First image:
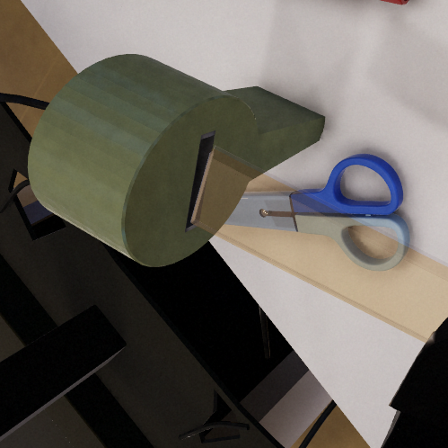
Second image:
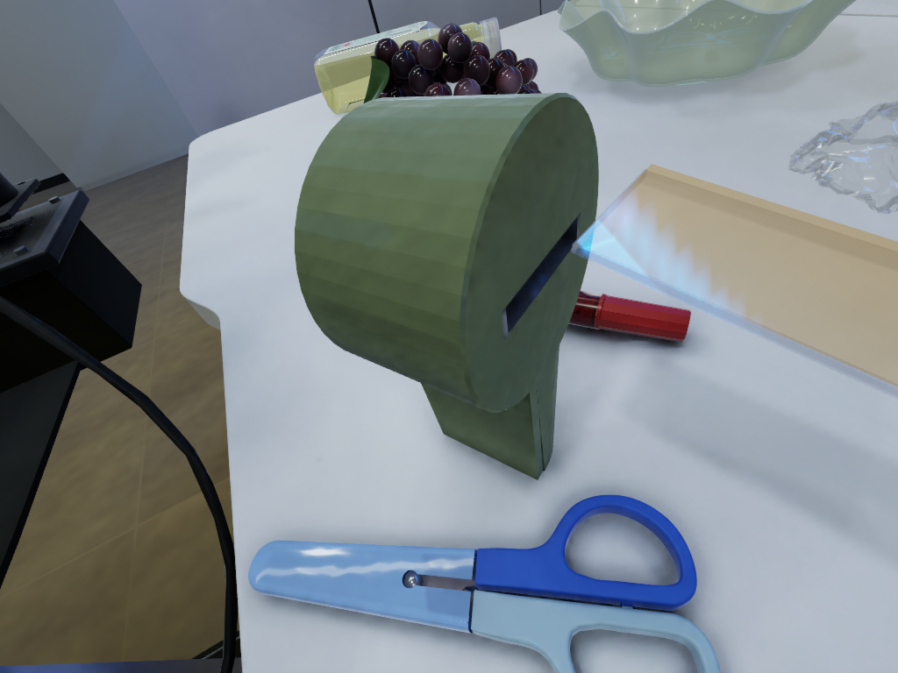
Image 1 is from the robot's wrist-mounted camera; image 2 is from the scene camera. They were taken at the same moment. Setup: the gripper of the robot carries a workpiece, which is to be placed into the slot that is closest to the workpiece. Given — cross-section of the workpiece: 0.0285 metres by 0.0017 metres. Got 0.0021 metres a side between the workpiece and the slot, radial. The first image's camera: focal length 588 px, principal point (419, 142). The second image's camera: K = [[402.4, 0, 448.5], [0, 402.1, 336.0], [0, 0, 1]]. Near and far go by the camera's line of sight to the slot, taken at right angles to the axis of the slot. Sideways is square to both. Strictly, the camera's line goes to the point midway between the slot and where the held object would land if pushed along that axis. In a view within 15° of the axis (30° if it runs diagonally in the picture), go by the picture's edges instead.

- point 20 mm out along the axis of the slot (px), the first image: (250, 208)
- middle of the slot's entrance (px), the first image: (199, 182)
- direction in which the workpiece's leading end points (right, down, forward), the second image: [-0.76, -0.49, 0.43]
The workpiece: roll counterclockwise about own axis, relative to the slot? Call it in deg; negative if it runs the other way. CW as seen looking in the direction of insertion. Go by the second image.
4
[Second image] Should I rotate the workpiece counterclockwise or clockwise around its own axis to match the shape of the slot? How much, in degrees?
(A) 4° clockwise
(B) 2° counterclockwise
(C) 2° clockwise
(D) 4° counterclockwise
A
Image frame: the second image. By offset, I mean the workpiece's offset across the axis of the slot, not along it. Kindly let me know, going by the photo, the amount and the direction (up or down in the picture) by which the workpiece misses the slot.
Up, 13.4 mm
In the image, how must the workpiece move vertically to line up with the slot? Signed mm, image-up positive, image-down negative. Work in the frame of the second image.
-13.4 mm
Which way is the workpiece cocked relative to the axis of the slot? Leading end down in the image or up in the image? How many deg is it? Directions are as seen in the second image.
up, 13°
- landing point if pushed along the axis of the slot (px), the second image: (562, 198)
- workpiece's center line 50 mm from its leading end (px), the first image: (352, 261)
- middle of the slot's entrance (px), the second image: (546, 270)
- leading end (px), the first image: (201, 184)
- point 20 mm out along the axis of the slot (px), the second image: (655, 292)
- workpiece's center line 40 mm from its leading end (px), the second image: (892, 309)
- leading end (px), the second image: (613, 204)
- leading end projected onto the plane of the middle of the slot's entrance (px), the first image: (177, 172)
